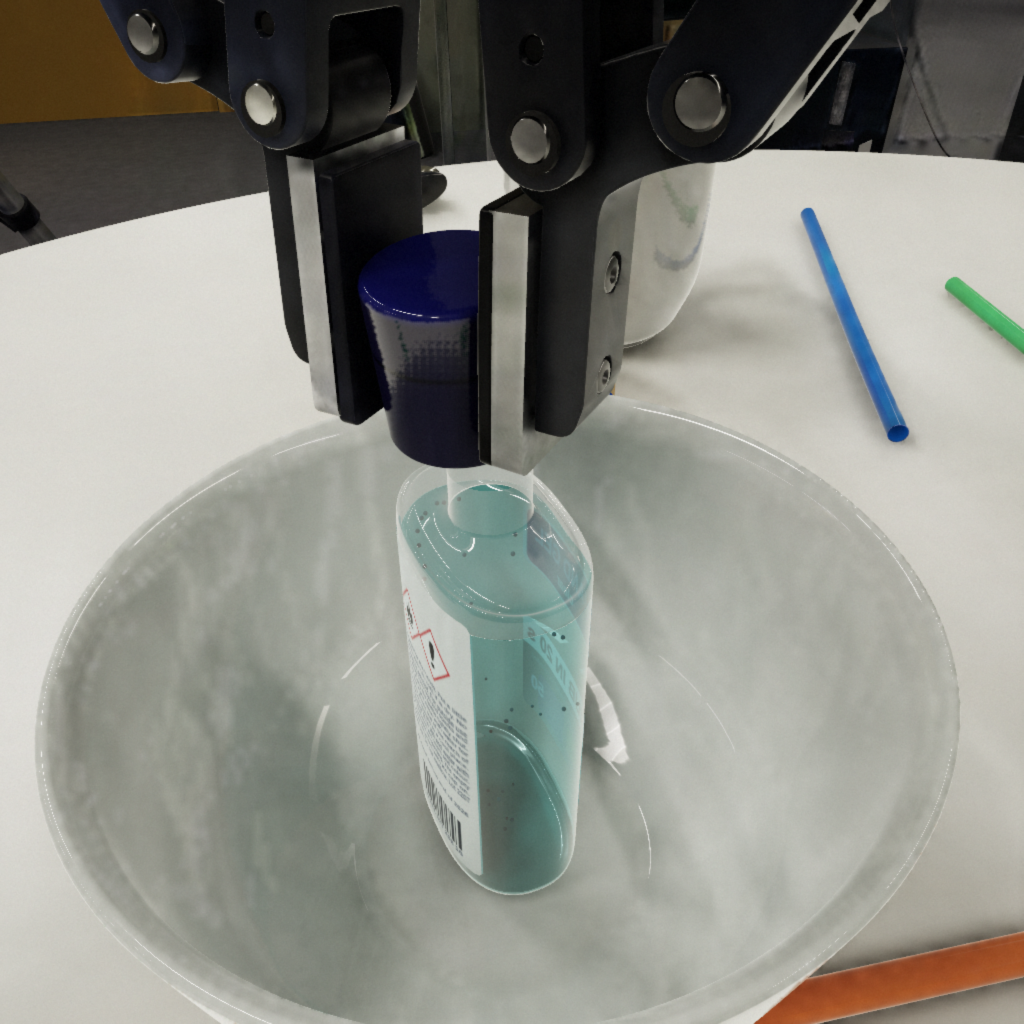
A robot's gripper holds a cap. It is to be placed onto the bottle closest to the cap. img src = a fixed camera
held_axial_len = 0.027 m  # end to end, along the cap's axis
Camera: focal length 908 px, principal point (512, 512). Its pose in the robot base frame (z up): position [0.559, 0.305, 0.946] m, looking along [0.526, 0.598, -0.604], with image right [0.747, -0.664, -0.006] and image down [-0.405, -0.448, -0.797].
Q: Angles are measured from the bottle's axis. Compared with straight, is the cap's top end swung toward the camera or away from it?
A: The top end is swung toward the camera.

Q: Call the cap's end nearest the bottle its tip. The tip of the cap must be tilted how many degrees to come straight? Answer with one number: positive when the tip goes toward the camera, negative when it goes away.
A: +6°

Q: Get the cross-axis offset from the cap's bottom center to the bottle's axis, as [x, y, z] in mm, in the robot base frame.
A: [6.9, 2.7, 0.0]

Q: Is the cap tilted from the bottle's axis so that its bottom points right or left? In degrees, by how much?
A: Right, 4 deg

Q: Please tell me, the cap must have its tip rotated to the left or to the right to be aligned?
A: To the left.

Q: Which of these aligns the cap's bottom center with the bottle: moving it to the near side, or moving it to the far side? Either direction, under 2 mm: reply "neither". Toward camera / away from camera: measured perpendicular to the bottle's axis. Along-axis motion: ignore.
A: Far side

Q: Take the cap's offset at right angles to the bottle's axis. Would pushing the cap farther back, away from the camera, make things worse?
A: No

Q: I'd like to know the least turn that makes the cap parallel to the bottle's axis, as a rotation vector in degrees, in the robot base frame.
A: [-3, 7, 0]

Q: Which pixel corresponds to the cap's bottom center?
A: (464, 420)

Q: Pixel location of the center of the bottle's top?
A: (489, 508)

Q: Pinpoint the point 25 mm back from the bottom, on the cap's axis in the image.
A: (445, 278)

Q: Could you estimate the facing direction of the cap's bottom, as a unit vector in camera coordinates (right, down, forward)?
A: [0.07, 0.72, 0.69]

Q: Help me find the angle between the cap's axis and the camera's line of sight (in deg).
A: 52 deg

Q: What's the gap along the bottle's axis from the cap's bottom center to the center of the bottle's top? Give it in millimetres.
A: 23 mm

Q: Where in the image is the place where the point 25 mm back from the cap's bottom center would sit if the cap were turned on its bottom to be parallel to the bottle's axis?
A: (457, 268)

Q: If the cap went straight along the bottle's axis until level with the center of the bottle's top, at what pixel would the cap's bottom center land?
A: (469, 531)

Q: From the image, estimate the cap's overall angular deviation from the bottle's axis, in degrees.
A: 8 deg
